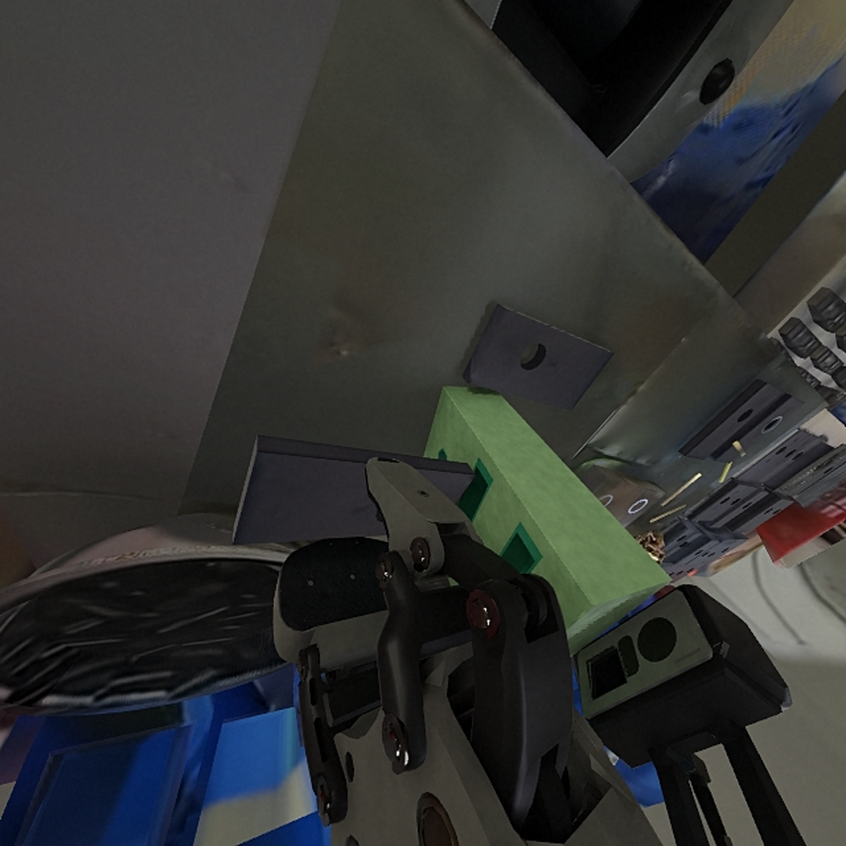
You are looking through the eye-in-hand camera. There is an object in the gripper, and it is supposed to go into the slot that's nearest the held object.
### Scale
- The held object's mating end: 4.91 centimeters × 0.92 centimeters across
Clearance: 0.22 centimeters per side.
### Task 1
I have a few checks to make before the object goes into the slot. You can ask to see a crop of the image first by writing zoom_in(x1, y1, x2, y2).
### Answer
zoom_in(230, 340, 580, 690)
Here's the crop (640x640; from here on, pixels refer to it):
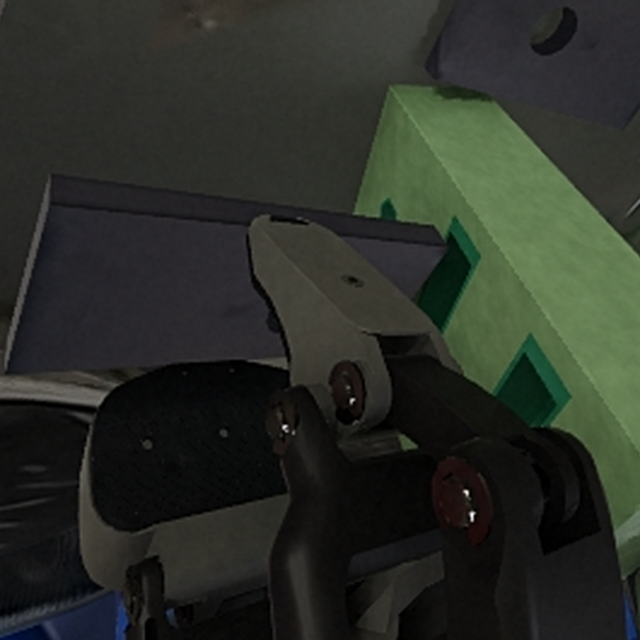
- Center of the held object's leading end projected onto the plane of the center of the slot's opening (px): (424,288)
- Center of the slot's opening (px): (433,308)
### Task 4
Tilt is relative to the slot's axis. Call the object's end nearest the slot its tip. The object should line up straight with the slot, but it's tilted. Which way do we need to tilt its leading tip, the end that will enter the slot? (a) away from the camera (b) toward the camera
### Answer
b
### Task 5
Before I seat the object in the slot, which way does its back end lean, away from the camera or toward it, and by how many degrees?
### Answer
Toward the camera, by 15 degrees.
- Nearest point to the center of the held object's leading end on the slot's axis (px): (410,312)
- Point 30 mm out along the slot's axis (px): (342,321)
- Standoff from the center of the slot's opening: 8 mm
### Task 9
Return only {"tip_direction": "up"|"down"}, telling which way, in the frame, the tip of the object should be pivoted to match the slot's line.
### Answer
{"tip_direction": "up"}
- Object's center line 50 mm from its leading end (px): (256,291)
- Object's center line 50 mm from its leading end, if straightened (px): (242,310)
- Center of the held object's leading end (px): (402,291)
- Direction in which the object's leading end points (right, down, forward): [0.82, 0.14, 0.56]
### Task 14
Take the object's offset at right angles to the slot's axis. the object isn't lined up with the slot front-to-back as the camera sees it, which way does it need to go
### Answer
forward, toward the camera
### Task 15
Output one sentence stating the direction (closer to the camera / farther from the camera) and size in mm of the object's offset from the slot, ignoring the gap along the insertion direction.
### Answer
The object is 4 mm farther from the camera.
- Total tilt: 16°
